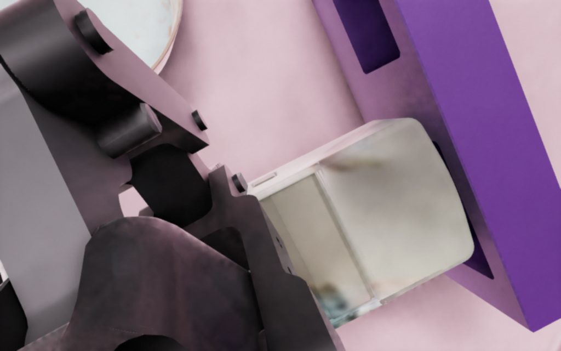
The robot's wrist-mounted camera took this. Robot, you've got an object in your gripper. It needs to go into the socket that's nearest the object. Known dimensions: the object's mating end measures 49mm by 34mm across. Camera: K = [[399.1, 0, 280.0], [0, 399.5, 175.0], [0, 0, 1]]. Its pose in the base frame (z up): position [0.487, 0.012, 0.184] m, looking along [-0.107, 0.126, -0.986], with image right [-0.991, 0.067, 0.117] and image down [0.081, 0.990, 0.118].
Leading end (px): [431, 176]

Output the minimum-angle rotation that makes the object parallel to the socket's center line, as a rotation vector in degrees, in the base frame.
[1, -2, -1]

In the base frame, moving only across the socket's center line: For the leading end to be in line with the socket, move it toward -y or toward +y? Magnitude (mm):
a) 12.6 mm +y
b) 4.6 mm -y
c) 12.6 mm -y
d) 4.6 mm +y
a
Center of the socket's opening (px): [439, 204]

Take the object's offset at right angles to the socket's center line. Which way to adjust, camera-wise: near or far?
Far.

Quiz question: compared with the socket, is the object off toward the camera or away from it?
Toward it

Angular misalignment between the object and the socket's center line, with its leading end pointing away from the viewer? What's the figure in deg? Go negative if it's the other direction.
-2.3

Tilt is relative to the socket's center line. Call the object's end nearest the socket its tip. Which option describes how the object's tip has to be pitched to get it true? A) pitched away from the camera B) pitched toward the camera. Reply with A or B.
A
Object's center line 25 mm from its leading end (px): [366, 209]
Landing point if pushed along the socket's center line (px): [436, 173]
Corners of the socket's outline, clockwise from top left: [393, 140], [437, 141], [495, 281], [440, 251]
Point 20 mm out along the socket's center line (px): [391, 228]

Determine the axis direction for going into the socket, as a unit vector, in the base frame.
[-0.93, -0.36, 0.00]

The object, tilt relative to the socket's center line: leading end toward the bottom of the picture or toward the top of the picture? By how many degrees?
0.4 degrees up

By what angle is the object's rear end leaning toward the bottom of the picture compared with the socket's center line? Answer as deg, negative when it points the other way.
0.4

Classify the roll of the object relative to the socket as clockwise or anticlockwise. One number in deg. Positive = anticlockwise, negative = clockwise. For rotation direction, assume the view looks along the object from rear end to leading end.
-0.7

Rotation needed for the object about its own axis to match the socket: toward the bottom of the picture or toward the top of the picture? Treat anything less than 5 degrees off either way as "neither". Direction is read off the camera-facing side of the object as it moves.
neither

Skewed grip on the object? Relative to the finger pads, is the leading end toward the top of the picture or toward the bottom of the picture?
Down

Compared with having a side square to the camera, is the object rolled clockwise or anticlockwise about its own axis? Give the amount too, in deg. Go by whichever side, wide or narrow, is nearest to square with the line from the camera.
17.8 degrees clockwise
